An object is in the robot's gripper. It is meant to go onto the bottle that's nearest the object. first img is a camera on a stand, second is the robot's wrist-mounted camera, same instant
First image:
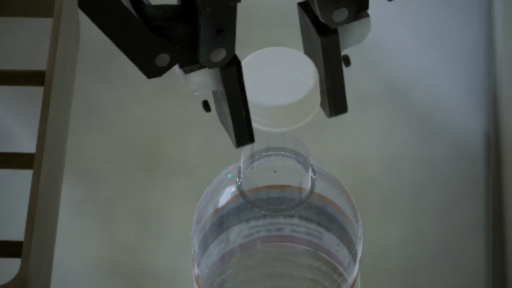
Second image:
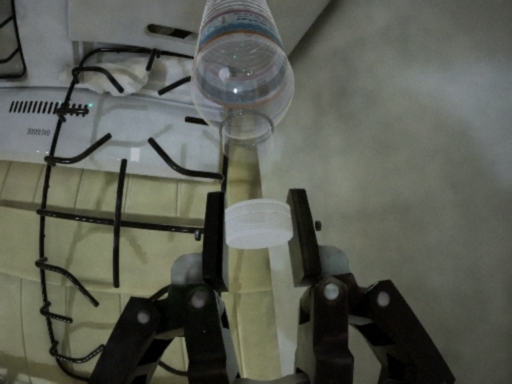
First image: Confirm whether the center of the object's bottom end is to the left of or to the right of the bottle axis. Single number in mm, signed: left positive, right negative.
-0.7
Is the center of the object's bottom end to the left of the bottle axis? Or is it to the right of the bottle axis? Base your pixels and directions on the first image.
Right
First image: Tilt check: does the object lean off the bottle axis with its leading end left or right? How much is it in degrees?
Right, 1.2 degrees
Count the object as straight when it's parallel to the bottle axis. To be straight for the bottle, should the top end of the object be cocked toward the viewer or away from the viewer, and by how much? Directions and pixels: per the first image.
Toward the viewer, 3.4°
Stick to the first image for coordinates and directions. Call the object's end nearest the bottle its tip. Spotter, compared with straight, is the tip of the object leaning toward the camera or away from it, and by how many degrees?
Toward the camera, 3.4°
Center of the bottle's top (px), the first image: (276, 177)
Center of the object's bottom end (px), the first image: (277, 100)
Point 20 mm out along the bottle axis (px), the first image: (276, 143)
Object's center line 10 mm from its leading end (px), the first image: (277, 80)
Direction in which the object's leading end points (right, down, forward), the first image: [0.03, 0.65, 0.76]
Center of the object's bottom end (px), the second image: (256, 213)
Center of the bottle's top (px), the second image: (246, 131)
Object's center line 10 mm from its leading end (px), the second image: (258, 236)
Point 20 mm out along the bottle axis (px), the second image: (249, 165)
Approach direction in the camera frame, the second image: [-0.09, -0.91, 0.40]
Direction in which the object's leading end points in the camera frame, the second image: [-0.10, -0.89, 0.45]
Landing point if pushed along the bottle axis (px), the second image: (248, 131)
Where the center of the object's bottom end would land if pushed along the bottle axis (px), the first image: (278, 176)
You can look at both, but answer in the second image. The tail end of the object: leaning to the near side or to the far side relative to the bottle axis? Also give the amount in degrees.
Near side, 3.5 degrees
